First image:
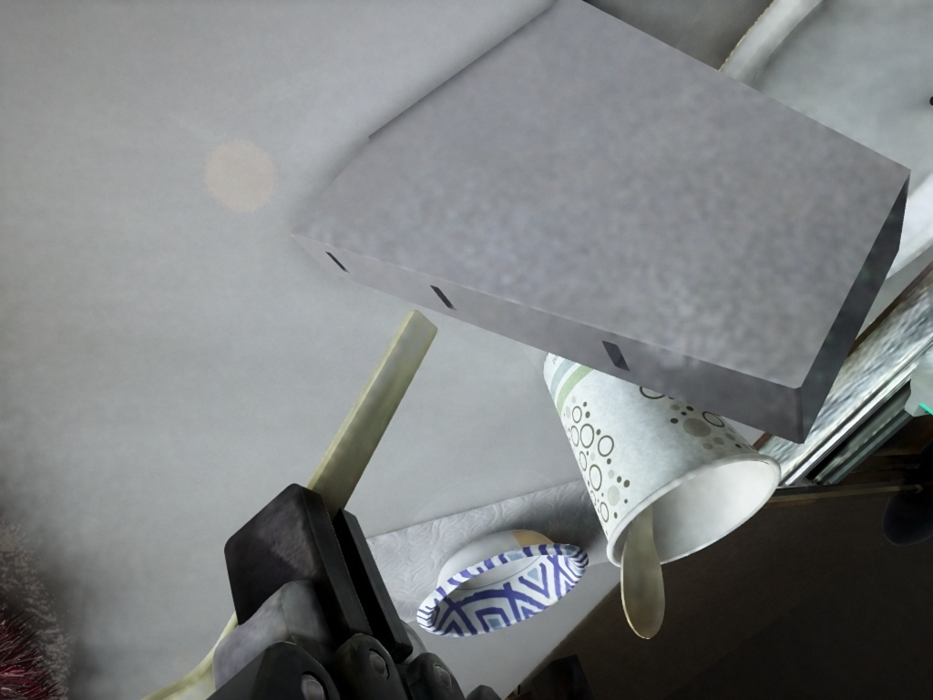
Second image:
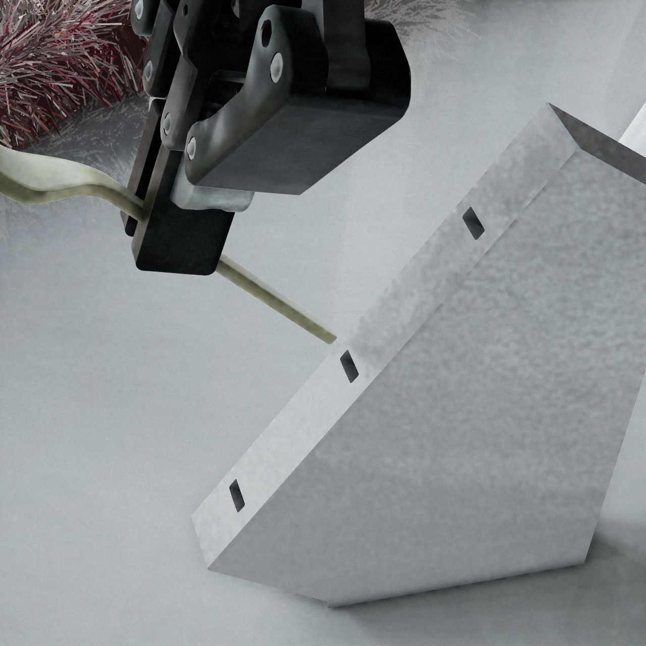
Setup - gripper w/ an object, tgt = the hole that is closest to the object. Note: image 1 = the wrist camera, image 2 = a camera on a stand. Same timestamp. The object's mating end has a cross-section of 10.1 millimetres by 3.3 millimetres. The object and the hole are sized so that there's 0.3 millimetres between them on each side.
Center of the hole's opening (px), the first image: (443, 297)
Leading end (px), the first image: (424, 319)
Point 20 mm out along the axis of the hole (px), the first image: (401, 354)
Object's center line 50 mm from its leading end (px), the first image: (326, 494)
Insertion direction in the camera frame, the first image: [0.56, -0.79, 0.24]
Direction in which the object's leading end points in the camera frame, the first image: [0.43, -0.83, 0.36]
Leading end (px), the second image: (327, 333)
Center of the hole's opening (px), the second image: (349, 366)
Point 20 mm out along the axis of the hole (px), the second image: (294, 345)
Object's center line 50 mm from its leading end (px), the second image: (204, 252)
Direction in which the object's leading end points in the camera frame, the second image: [0.64, 0.42, 0.64]
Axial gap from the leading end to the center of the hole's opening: 10 mm
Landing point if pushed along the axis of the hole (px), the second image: (353, 343)
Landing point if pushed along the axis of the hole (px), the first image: (445, 290)

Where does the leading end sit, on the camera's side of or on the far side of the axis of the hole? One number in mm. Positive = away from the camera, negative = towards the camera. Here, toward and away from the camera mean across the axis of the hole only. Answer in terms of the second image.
2

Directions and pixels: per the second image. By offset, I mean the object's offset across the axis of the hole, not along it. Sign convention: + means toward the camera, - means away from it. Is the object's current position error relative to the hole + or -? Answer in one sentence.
The error is -.

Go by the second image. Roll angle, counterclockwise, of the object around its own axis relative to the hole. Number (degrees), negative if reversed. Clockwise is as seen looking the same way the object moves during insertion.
10.9

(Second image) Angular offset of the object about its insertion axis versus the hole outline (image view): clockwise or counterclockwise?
counterclockwise

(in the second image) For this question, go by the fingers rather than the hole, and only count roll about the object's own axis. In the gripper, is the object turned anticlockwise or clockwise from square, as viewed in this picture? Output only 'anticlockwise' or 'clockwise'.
anticlockwise

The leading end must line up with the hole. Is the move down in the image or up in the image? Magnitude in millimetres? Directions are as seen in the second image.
Down, 6 mm

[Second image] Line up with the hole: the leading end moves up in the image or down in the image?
Down

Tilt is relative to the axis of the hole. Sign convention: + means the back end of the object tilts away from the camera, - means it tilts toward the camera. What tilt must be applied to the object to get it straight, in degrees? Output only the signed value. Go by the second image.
+5.2

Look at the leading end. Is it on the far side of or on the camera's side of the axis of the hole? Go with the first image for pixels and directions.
Camera's side

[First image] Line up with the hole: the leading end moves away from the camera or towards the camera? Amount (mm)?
Away, 7 mm
